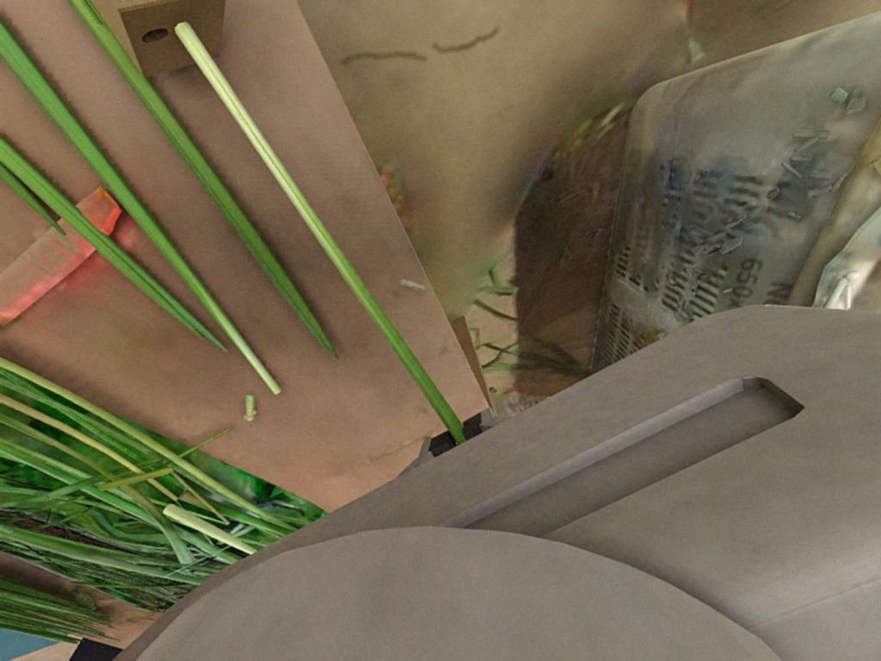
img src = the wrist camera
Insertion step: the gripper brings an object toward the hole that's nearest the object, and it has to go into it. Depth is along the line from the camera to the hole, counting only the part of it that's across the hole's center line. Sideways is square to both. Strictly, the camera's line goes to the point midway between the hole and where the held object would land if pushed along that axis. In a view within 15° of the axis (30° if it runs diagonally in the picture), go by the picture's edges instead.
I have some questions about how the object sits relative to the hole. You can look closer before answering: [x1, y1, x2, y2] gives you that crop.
[100, 0, 280, 180]
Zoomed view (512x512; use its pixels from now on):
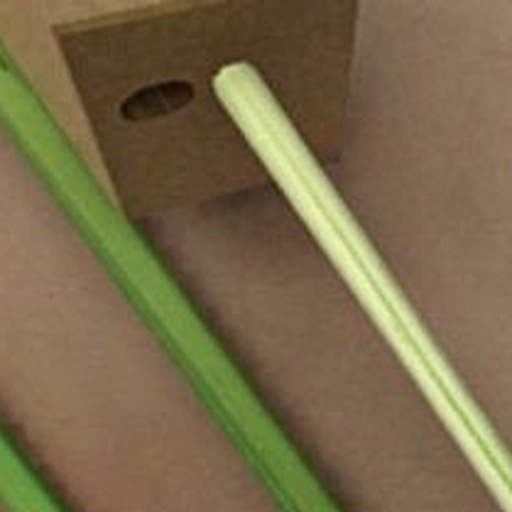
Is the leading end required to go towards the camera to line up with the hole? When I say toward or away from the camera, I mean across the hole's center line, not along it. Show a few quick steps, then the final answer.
Leading end at [227, 70], hole at [158, 101]
Gap along the axis ≈ 2.8 mm
Pushed straight in, it lands at [207, 36]
Its miss has a component of 49.1 px towards the camera
Scale that way ≈ 4.7 px/mm
Offset = 49.1 / 4.7 = 10.4 mm
Answer: no
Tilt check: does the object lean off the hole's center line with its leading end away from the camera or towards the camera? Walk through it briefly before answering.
If it were straight, the object would be seen about 72° from end-on
It's seen about 58° from end-on
Its tail end leans 72 - 58 = 14° towards the camera, so its leading end points away from the camera
Answer: away
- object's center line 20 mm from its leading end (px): [362, 269]
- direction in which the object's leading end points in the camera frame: [-0.50, -0.81, -0.31]
